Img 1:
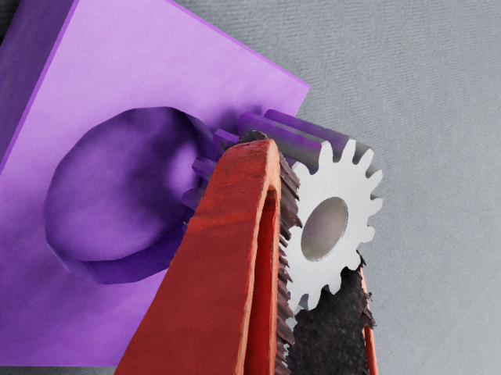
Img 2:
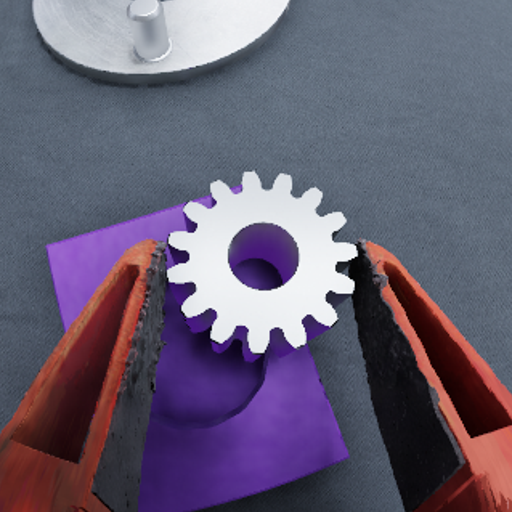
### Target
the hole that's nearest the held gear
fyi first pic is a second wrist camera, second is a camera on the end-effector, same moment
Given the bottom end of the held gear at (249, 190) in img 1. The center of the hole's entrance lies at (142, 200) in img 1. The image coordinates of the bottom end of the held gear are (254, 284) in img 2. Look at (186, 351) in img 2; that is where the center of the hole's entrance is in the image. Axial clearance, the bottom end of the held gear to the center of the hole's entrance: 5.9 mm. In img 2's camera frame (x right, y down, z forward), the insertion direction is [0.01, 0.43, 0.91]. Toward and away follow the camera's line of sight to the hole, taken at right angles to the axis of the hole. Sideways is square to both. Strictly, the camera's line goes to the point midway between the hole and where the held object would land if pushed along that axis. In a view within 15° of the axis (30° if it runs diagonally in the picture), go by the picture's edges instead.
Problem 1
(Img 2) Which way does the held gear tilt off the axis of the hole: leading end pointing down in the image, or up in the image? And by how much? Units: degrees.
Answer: 7° down
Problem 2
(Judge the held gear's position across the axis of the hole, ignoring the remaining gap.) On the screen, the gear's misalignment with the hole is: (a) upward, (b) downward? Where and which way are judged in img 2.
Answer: (a) upward
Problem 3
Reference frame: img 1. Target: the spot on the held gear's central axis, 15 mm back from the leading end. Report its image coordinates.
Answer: (291, 212)
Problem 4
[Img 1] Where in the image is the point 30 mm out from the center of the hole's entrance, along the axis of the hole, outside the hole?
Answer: (212, 267)
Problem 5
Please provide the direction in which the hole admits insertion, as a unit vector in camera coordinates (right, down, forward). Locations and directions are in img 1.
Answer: [-0.58, -0.42, 0.69]
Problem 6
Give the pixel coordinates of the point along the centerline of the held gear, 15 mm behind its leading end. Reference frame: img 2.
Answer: (259, 269)
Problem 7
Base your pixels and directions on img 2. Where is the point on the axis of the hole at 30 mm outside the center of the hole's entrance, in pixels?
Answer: (174, 356)
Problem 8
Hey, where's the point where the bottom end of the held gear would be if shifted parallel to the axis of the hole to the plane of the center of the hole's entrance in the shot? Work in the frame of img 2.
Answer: (253, 287)
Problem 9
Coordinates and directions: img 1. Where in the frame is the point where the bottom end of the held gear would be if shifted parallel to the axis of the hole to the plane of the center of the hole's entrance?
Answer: (235, 181)
